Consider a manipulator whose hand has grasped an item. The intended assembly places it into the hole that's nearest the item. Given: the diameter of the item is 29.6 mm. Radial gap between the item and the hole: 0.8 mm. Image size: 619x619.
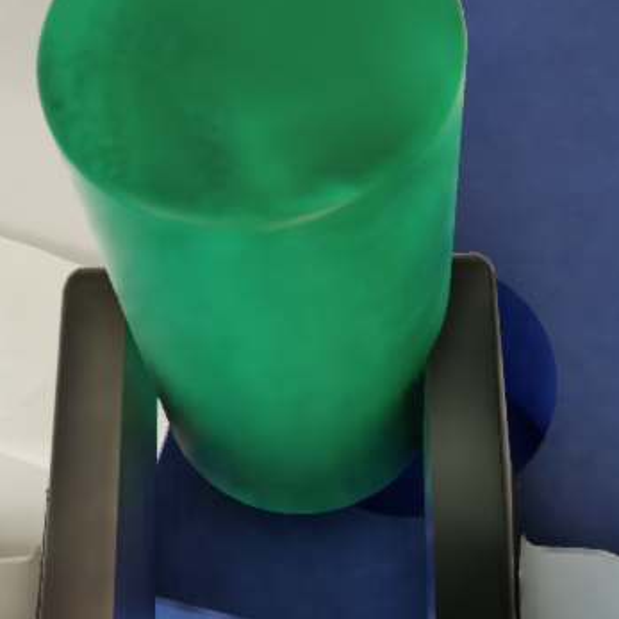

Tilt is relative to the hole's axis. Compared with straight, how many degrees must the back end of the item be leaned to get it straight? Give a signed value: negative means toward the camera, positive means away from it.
+2°
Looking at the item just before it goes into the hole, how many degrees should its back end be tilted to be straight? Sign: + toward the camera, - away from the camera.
-2°
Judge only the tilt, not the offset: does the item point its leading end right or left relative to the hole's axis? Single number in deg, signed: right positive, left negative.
-5
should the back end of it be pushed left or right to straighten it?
left
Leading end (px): (302, 384)
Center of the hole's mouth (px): (412, 381)
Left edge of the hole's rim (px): (276, 421)
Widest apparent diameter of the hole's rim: 285 px
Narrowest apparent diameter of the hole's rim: 257 px
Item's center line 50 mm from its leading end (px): (258, 115)
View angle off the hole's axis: 25°
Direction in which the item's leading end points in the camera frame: [0.09, 0.43, 0.90]
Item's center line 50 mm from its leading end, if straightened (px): (197, 110)
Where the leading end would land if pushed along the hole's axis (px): (311, 406)
